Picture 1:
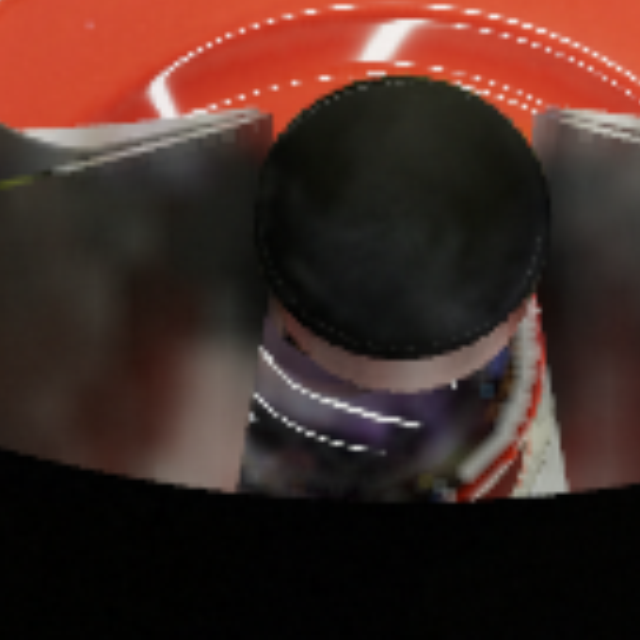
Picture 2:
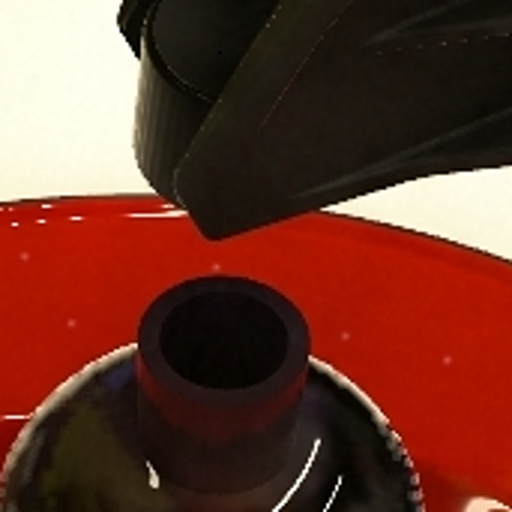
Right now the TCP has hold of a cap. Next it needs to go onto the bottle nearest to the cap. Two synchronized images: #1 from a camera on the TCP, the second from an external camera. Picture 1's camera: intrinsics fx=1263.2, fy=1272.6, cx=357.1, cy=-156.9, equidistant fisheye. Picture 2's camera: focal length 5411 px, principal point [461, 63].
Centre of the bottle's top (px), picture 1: [334, 294]
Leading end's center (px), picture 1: [402, 263]
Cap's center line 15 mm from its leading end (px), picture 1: [403, 224]
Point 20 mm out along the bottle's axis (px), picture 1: [325, 251]
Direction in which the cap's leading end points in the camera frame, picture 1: [0.03, 0.54, 0.84]
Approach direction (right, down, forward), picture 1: [0.03, 0.55, 0.83]
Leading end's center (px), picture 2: [238, 148]
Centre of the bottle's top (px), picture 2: [224, 340]
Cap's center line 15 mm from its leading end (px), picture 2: [246, 62]
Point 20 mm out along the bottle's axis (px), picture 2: [231, 231]
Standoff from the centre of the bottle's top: 26.0 mm
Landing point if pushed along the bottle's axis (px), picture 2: [229, 289]
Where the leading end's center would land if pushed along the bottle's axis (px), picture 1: [402, 316]
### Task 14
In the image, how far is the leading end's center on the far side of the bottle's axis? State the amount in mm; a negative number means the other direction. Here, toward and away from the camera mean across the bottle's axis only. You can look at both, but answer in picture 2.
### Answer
8.6
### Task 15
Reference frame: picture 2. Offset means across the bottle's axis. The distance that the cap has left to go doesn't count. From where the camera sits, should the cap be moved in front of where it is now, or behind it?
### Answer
in front
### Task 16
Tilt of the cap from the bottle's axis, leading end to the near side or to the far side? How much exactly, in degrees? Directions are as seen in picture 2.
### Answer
0°
